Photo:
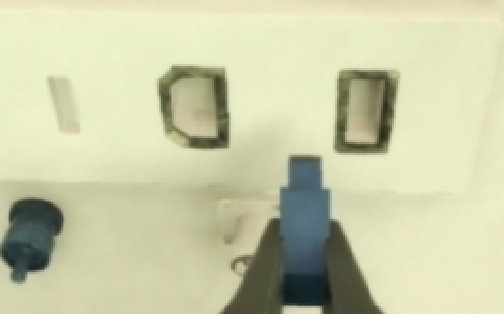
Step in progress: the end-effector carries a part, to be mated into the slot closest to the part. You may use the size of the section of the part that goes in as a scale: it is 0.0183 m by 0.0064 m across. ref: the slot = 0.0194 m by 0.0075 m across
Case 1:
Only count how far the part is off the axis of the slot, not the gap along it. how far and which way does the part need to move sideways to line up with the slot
12.6 mm right

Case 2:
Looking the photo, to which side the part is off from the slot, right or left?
Left

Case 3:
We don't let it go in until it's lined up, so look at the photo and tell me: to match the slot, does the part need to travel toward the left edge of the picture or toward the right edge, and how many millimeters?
Toward the right edge, 12.6 mm

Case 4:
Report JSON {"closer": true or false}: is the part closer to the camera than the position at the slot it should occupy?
{"closer": false}

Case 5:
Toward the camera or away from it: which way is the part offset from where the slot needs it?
Away

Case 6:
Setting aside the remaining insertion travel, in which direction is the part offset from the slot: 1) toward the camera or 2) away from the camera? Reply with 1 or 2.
2
